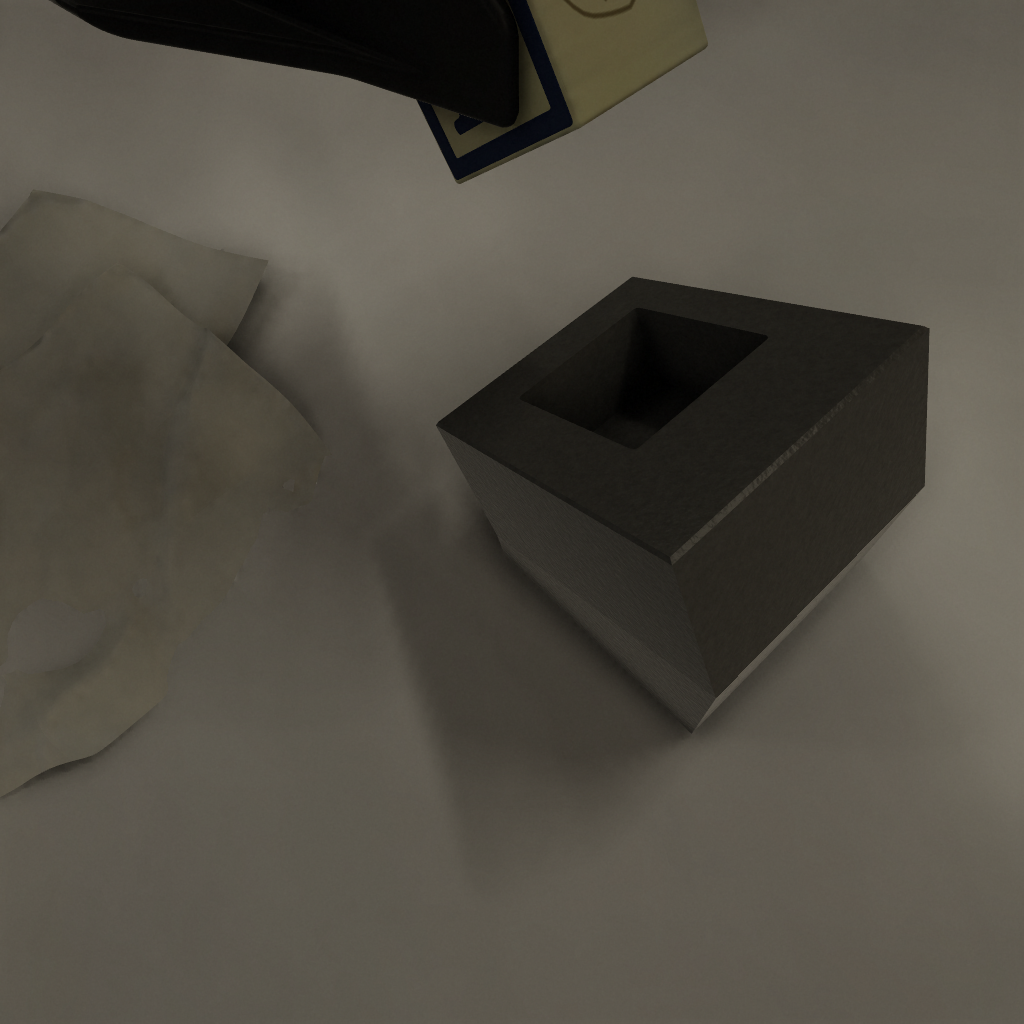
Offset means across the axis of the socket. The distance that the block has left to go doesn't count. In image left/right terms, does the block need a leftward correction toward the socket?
Yes
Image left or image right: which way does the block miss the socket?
Image right
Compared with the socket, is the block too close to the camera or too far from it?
Too far
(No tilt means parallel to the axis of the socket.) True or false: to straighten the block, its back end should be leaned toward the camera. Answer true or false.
true
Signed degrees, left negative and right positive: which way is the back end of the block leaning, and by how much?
-5°
